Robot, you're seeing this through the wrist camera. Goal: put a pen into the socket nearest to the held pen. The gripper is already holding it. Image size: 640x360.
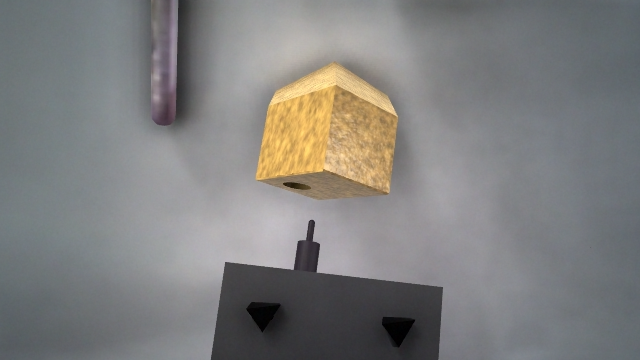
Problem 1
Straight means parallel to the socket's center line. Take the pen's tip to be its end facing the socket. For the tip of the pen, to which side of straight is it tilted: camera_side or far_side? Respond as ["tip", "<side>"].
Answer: ["tip", "far_side"]
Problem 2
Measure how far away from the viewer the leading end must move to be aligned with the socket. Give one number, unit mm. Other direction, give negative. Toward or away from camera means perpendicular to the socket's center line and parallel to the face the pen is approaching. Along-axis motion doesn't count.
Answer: -0.4
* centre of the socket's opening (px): [297, 186]
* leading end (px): [312, 219]
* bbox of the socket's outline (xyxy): [282, 182, 311, 189]
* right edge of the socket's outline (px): [311, 188]
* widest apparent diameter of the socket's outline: 28 px
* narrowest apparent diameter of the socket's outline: 6 px
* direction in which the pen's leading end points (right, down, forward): [0.13, -0.93, 0.35]
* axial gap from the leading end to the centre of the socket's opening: 10.7 mm
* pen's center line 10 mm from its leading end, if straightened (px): [307, 248]
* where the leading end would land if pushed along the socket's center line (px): [316, 189]
